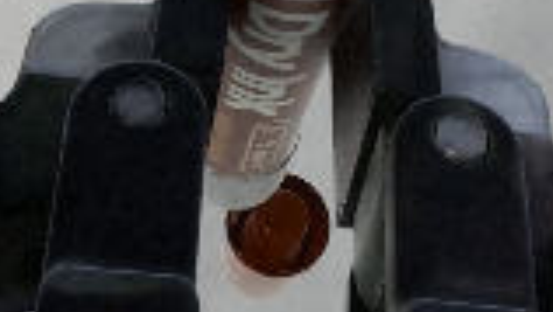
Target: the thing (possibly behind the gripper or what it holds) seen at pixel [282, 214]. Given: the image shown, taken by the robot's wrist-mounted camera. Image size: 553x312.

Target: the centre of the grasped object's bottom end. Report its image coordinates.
(232, 155)
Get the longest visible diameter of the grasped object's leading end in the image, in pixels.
111 px
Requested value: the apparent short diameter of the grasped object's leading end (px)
108 px
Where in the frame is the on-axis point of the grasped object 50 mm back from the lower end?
(268, 37)
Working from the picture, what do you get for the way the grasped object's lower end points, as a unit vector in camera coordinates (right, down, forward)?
[-0.18, 0.49, 0.86]
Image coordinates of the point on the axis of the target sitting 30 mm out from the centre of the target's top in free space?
(310, 157)
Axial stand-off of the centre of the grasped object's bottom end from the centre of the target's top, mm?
8.4 mm
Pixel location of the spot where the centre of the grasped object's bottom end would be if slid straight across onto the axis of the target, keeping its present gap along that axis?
(289, 199)
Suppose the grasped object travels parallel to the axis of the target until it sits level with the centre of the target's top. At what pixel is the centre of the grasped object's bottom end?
(227, 171)
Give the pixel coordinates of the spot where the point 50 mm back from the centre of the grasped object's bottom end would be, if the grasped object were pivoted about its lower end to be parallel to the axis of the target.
(271, 33)
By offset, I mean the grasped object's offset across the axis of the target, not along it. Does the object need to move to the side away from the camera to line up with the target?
No
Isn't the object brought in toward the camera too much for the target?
No
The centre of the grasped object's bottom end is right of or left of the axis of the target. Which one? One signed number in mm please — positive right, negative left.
-11.2
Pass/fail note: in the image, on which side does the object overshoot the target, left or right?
Left
